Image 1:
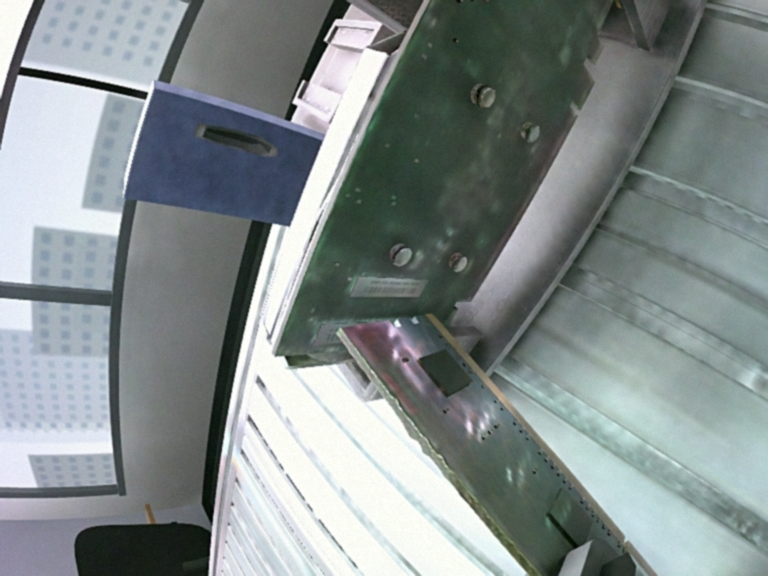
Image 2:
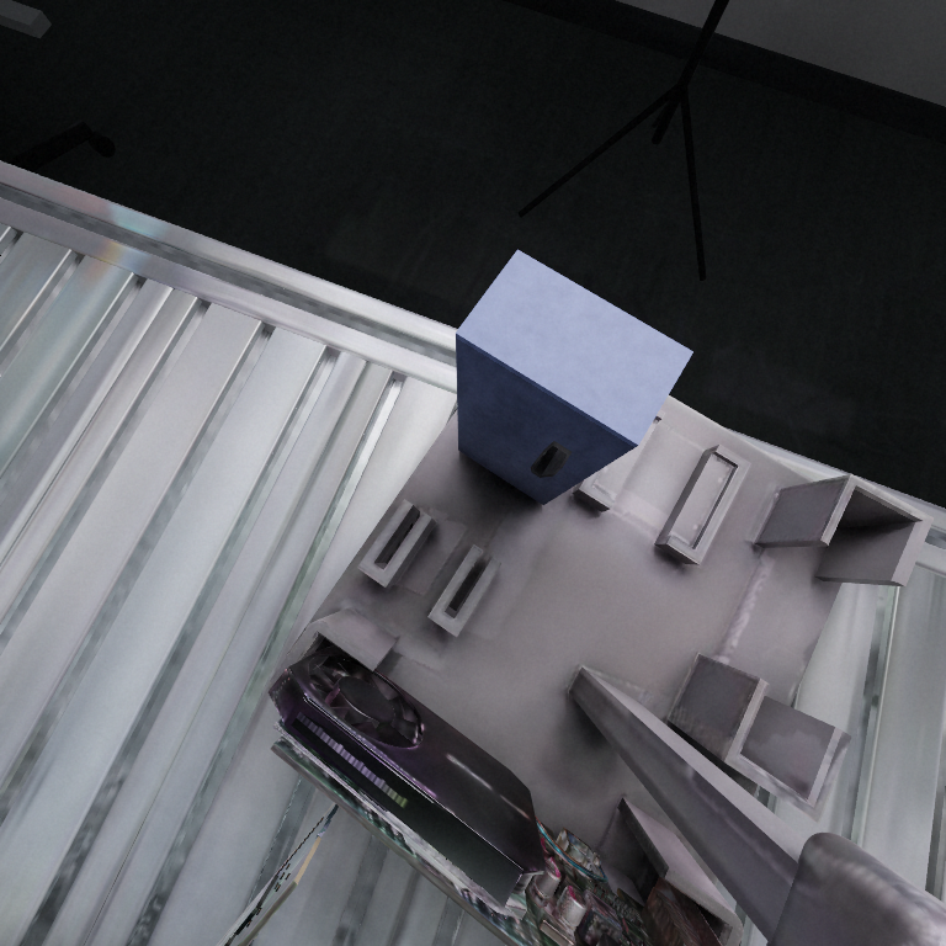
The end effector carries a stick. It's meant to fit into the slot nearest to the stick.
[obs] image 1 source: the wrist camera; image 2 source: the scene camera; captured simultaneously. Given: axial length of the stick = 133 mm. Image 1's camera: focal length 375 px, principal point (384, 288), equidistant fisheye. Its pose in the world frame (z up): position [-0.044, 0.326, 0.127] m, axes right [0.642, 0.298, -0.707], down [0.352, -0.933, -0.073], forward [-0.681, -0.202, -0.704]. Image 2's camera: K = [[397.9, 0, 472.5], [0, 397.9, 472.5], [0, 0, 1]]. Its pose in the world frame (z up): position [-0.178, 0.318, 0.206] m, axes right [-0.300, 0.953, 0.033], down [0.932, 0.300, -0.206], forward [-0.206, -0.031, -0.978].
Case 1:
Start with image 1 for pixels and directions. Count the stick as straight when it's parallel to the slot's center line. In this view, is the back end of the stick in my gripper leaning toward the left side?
No
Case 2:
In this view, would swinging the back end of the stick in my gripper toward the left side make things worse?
No
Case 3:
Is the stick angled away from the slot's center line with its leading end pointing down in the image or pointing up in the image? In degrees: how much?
up, 10°
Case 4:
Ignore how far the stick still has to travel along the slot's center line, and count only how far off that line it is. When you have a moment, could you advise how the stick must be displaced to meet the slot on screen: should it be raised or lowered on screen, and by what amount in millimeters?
Lowered, 2.3 mm
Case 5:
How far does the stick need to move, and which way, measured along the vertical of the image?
2.3 mm toward the bottom
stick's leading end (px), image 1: (391, 321)
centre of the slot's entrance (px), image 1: (238, 140)
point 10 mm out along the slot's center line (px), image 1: (243, 146)
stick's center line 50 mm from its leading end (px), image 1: (552, 513)
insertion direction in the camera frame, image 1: [-0.54, -0.59, 0.60]
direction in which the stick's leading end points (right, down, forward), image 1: [-0.58, -0.69, 0.44]
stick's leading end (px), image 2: (322, 832)
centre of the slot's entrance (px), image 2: (549, 463)
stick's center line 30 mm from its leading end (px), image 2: (254, 915)
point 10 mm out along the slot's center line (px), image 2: (534, 487)
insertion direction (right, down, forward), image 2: [0.55, -0.81, 0.19]
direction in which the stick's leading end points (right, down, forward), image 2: [0.64, -0.77, 0.02]
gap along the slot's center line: 130.1 mm
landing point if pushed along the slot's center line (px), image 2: (554, 465)
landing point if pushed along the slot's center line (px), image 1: (236, 135)
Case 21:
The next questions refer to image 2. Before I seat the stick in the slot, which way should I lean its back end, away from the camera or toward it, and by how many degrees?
Toward the camera, by 9 degrees.
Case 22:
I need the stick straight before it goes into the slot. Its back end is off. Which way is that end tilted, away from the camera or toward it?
Away from the camera.
